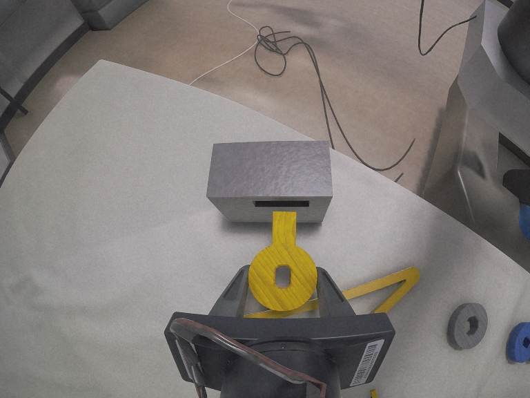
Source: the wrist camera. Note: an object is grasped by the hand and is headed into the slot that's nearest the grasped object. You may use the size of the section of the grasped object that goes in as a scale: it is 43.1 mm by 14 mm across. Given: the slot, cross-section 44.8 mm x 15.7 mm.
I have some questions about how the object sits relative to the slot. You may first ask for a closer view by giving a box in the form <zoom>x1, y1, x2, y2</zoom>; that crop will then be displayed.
<zoom>200, 170, 360, 330</zoom>
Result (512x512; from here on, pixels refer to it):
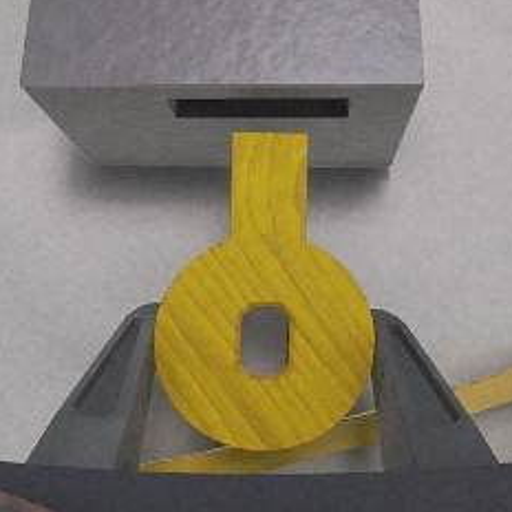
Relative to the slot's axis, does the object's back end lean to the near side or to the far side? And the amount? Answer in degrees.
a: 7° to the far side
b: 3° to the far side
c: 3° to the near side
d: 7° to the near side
a
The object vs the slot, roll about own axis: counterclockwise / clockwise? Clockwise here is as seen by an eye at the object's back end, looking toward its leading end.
clockwise
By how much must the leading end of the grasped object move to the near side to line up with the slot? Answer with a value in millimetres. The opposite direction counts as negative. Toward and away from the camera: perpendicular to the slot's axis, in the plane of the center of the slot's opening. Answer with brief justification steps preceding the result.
Leading end at (269, 137), slot at (259, 108)
Gap along the axis ≈ 7.3 mm
Pushed straight in, it lands at (270, 109)
Its miss has a component of 1.0 px to the far side
Scale that way ≈ 1.28 px/mm
Offset = 1.0 / 1.28 = 0.8 mm
So: 0.8
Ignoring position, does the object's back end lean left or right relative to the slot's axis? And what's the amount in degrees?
0°
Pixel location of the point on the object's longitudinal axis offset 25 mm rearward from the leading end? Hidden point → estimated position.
(267, 238)
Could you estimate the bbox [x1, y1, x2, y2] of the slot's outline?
[166, 97, 351, 118]
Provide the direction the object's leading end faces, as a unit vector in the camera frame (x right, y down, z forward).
[0.04, -0.97, 0.22]
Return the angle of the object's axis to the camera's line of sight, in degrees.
80
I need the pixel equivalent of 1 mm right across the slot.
4.0
